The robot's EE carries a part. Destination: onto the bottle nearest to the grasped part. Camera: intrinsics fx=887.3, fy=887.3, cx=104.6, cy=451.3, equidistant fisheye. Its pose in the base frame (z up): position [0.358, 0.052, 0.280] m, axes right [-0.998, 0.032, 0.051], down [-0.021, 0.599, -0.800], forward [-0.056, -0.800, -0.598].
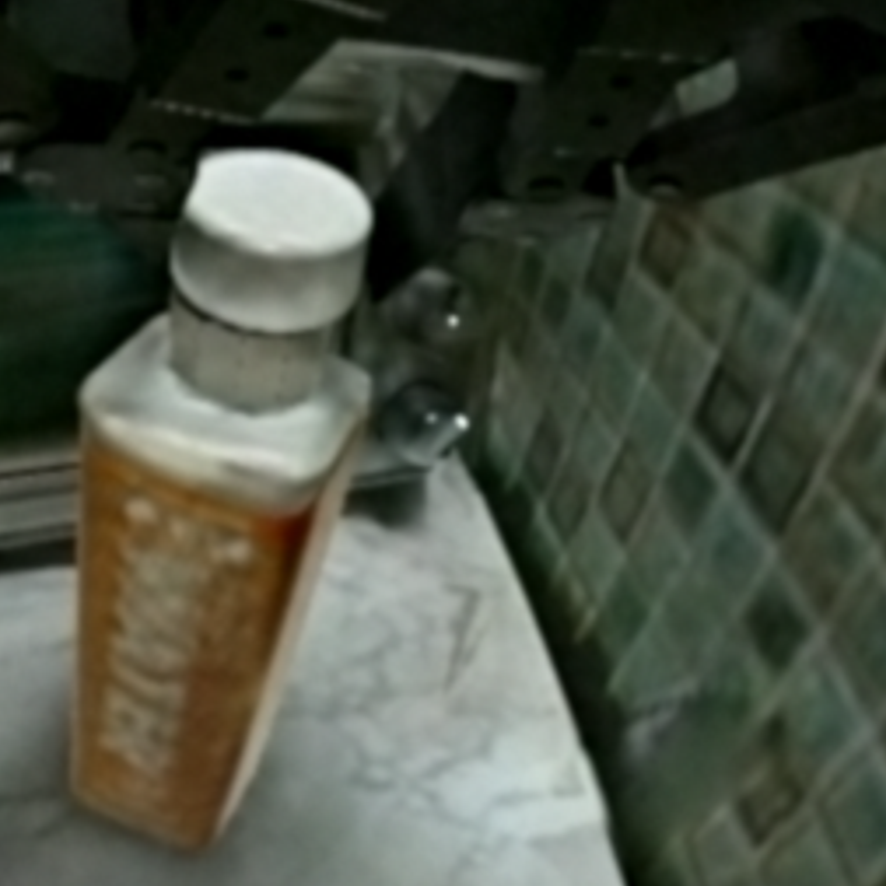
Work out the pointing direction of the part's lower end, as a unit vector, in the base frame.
[-0.04, -0.19, -0.98]
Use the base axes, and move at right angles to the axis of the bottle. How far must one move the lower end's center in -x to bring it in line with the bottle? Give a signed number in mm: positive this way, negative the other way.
-2.1
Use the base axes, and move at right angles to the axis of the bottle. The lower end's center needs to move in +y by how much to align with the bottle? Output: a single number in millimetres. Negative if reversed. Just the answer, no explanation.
1.4
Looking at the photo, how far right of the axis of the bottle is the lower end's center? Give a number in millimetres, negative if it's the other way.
1.7
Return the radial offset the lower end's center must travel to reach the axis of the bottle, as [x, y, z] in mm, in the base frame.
[2.1, 1.4, 0.0]
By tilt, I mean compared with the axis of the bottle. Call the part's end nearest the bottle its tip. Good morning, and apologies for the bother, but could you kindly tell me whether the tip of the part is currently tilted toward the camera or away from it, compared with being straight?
Away
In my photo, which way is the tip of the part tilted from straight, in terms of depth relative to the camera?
Away from the camera
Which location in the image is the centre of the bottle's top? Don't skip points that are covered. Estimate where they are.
(254, 296)
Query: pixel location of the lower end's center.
(264, 274)
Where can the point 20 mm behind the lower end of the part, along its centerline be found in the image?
(277, 198)
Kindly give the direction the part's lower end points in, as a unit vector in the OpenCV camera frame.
[-0.02, 0.67, 0.74]
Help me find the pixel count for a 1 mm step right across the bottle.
4.5
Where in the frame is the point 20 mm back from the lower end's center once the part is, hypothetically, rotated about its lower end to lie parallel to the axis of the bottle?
(277, 190)
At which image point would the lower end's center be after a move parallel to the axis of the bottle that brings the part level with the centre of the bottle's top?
(261, 294)
